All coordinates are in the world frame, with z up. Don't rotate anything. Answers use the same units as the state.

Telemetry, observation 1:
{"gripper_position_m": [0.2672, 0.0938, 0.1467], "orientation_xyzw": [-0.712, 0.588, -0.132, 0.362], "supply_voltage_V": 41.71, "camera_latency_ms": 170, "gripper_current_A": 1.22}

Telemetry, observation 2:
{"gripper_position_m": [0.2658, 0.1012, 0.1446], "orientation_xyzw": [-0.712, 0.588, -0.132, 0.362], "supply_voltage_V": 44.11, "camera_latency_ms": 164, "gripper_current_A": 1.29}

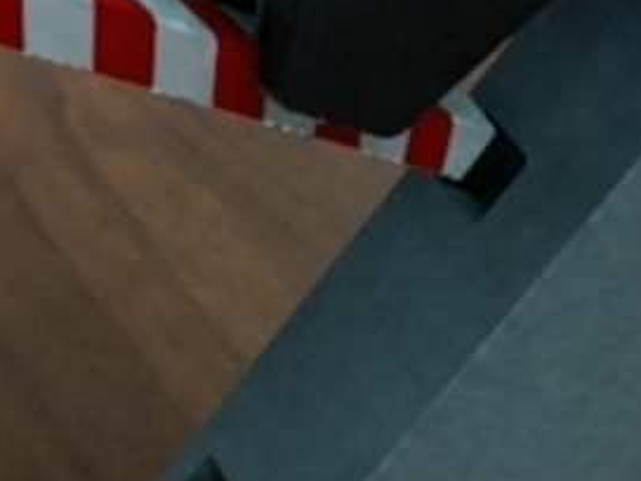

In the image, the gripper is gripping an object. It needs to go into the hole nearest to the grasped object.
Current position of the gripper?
[0.2658, 0.1012, 0.1446]
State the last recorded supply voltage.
44.11 V
